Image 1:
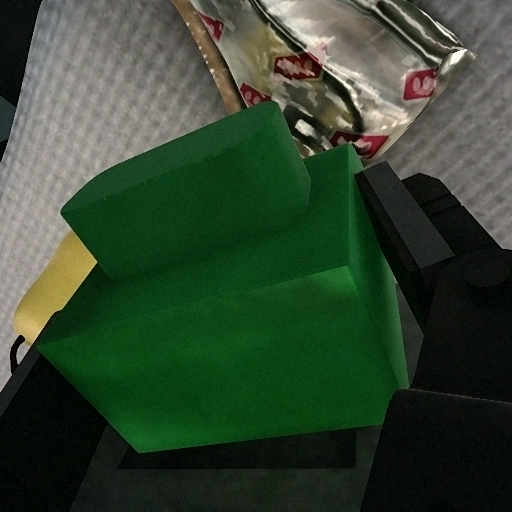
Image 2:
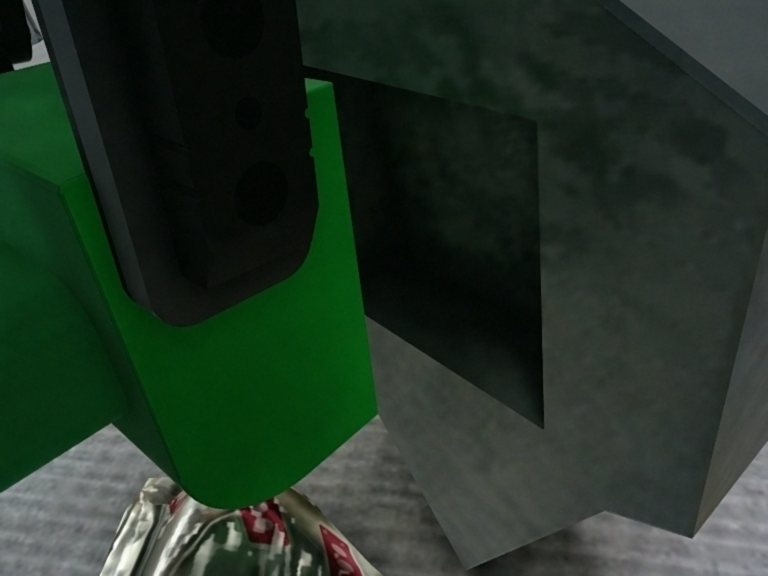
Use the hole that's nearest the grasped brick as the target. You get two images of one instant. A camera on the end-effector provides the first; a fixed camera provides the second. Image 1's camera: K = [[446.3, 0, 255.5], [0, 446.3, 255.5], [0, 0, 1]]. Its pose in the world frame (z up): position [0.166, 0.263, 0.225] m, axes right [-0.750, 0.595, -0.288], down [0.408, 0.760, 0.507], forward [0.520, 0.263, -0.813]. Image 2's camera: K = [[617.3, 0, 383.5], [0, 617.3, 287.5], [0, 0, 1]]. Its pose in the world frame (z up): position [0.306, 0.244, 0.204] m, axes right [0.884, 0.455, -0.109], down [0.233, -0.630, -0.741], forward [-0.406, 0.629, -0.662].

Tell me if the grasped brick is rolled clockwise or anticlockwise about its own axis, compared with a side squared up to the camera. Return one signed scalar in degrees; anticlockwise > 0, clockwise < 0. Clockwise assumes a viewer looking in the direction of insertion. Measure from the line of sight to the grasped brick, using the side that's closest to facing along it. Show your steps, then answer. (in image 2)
Across its leading end, its midline runs from (199, 61) to (271, 350)
Square to the camera, that would run from (159, 75) to (314, 363)
So it's rolled about 29° clockwise
So: -29

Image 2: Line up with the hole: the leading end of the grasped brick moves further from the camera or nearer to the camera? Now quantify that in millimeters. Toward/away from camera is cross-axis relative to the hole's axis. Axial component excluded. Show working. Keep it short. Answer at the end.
Image 2: leading end at (240, 226), hole at (404, 239)
Image 1: leading end at (276, 334), hole at (251, 379)
Let g be the gap along the axis, d the offset away from image 2's camera, and s the offset downward in image 2
s ≈ -18.1 mm
In image 2 it looks 24.7 mm out along the axis: 0.86 g + 0.5 d + 0.04 s = 24.7
In image 1 it looks 10.4 mm across the axis (right is positive): 0.99 d - 0.12 s = 10.4
Solving: g = 24.7 mm, d = 8.3 mm
So: 8.3 mm nearer

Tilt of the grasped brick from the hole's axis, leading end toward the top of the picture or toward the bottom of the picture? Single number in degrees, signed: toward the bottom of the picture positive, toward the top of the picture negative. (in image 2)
1

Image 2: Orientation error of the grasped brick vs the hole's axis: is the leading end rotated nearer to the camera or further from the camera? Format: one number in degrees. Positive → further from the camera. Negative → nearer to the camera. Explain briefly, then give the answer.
If it were straight, the grasped brick would be seen about 72° from end-on
It's seen about 63° from end-on
Its rear end leans 72 - 63 = 9° nearer to the camera, so its leading end points further from the camera
So: 9
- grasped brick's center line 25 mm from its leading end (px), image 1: (234, 261)
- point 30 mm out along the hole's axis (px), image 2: (280, 318)
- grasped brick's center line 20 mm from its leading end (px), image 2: (146, 273)
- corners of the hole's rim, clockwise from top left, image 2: (271, 57), (536, 120), (544, 430), (339, 298)
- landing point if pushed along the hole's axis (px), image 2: (342, 171)
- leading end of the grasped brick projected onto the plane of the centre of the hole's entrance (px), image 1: (299, 401)
